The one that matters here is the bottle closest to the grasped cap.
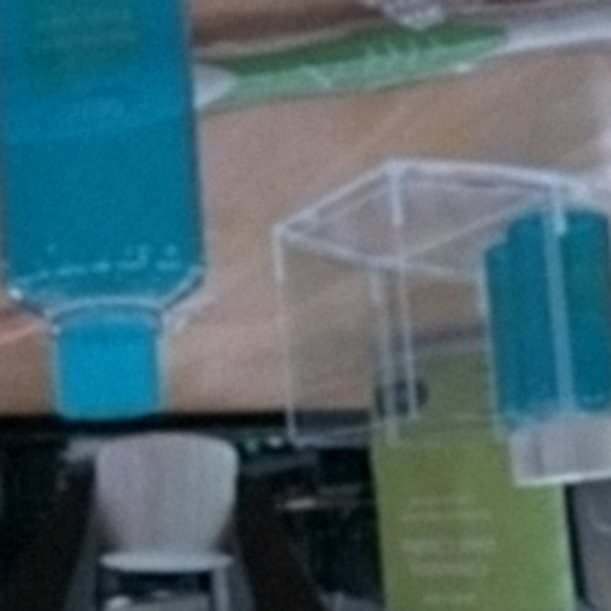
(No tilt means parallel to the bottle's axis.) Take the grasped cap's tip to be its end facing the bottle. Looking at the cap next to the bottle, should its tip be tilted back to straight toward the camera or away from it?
Its tip should be tilted back toward the camera.
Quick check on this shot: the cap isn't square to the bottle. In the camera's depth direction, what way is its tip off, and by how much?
Away from the camera, 9°
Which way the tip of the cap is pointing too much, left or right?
It points too much to the right.
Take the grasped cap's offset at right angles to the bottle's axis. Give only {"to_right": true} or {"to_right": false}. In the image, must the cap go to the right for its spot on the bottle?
{"to_right": false}
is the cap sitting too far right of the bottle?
yes
